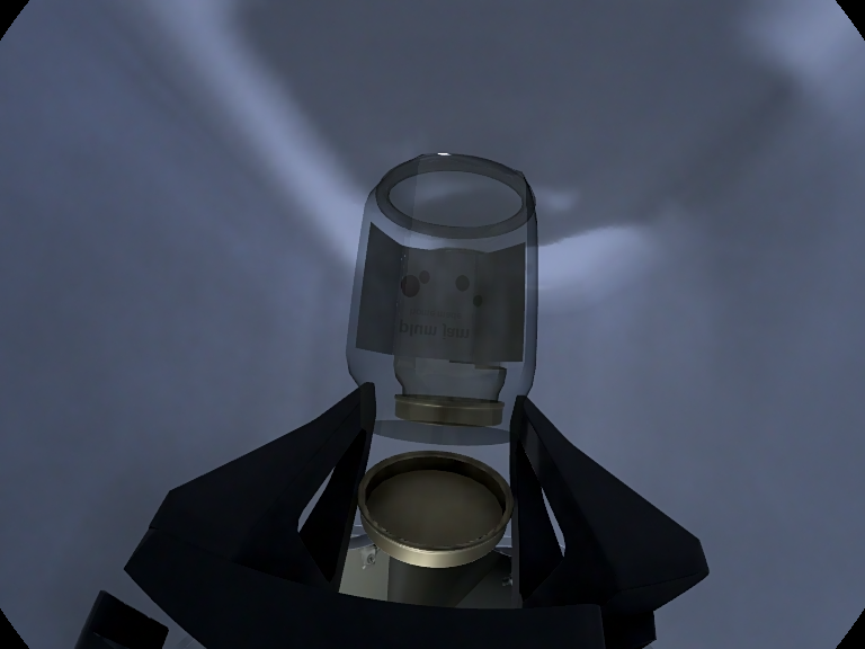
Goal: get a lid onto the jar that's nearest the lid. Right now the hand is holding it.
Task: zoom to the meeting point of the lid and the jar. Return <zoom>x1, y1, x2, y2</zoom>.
<zoom>340, 349, 640, 649</zoom>
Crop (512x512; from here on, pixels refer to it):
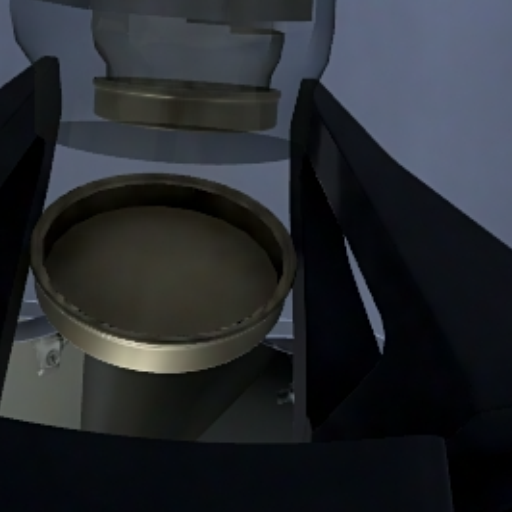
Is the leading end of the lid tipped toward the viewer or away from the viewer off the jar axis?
Toward
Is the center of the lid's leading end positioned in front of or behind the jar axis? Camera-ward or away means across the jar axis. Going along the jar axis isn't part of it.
Behind
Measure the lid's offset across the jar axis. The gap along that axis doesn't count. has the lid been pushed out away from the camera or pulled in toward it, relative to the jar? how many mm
pushed out away from the camera, 14.0 mm
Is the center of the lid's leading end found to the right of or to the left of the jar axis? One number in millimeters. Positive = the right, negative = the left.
0.3
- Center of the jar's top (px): (170, 139)
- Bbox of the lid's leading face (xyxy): [28, 171, 297, 341]
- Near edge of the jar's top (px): (168, 163)
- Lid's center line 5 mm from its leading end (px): (162, 263)
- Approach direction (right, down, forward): [0.07, -0.99, 0.15]
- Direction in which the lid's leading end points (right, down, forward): [0.06, -0.97, -0.22]
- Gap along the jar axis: 21.2 mm
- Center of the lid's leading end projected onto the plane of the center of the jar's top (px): (173, 128)
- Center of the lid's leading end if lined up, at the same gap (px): (159, 268)
